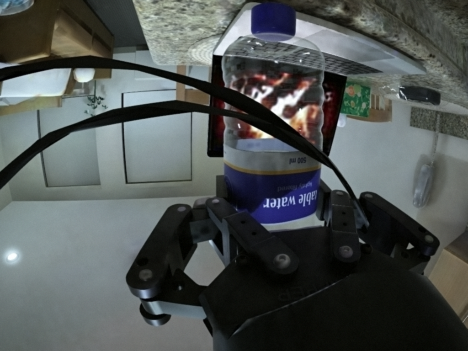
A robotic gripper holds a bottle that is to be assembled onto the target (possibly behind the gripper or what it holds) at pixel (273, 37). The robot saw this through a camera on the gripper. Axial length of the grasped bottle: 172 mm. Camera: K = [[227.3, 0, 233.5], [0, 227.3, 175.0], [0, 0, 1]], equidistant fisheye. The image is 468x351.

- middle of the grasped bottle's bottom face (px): (271, 44)
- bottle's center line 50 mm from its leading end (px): (272, 119)
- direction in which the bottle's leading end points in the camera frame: [-0.01, -0.96, -0.28]
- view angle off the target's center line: 72°
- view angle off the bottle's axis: 73°
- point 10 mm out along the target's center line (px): (272, 50)
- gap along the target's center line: 8.1 mm
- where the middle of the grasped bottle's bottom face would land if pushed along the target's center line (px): (271, 33)
